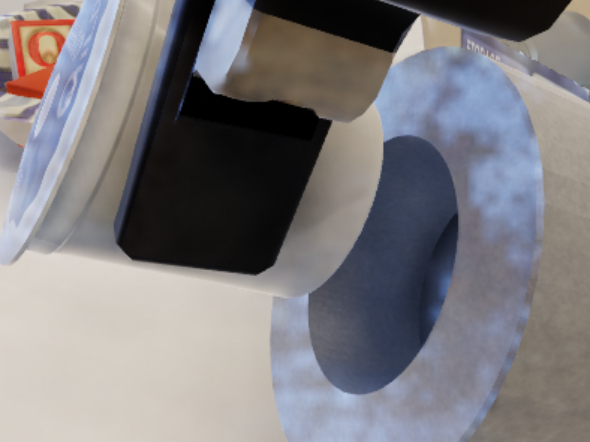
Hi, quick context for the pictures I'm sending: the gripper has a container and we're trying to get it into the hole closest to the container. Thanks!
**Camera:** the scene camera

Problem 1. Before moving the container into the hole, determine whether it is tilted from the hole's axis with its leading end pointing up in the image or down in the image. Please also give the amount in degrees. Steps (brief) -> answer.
Leading end at (320, 193)
30 mm back along its center line: (158, 132)
If it were straight, that would be at (154, 141)
The difference has a component of 9.9 px up in the image
At about 6.47 px/mm, that's 9.9 / 6.47 = 1.5 mm
Its back end leans asin(1.5 / 30) = 3° that way, so its leading end points down in the image
=> down, 3°
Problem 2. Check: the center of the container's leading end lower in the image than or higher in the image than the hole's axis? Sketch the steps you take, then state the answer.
Leading end at (320, 193), hole at (372, 260)
Gap along the axis ≈ 14.1 mm
Pushed straight in, it lands at (387, 214)
Its miss has a component of 47.7 px up in the image
Scale that way ≈ 5.58 px/mm
Offset = 47.7 / 5.58 = 8.5 mm
=> higher
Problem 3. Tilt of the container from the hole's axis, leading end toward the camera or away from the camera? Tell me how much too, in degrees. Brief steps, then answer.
If it were straight, the container would be seen about 64° from end-on
It's seen about 63° from end-on
Its back end leans 64 - 63 = 1° toward the camera, so its leading end points away from the camera
=> away, 1°
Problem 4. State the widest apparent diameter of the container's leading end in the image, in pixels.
219 px
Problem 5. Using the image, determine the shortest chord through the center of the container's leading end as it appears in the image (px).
100 px
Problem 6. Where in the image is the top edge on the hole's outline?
(409, 135)
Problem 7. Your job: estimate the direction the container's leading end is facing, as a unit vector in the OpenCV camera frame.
[0.84, 0.32, 0.44]
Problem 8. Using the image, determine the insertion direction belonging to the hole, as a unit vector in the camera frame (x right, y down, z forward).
[0.87, 0.28, 0.42]
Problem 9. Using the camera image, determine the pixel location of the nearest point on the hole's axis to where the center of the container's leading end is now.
(304, 241)
